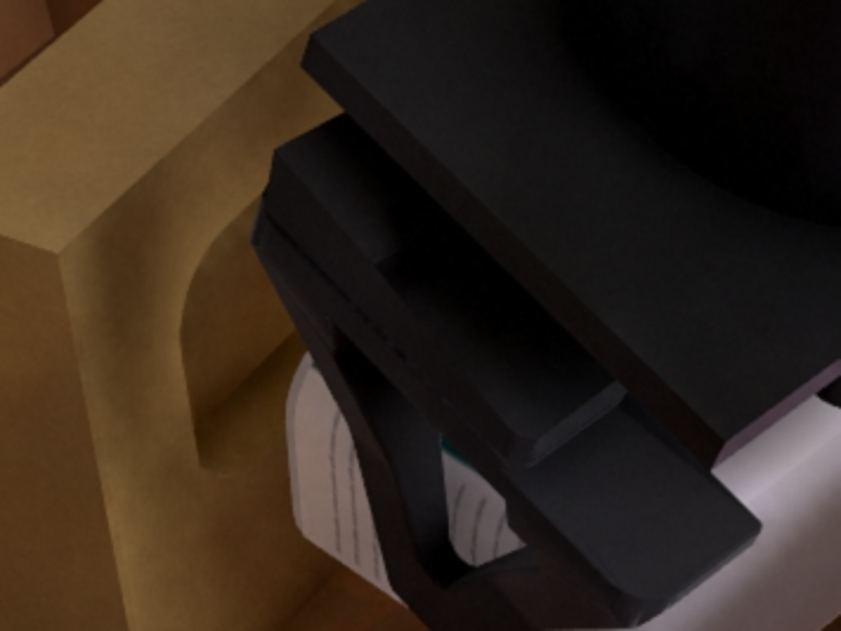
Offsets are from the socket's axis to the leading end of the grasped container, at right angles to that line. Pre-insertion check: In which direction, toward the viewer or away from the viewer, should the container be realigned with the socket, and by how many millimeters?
Toward the viewer, 7.5 mm

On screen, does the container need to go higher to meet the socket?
Yes

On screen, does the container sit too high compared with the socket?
No

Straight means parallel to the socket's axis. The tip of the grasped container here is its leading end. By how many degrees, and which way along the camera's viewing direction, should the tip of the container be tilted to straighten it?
7° toward the camera

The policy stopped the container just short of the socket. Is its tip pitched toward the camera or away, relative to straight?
Its tip is pitched away from the camera.

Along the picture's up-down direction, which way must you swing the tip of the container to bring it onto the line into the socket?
Downward

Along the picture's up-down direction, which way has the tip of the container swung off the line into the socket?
Upward
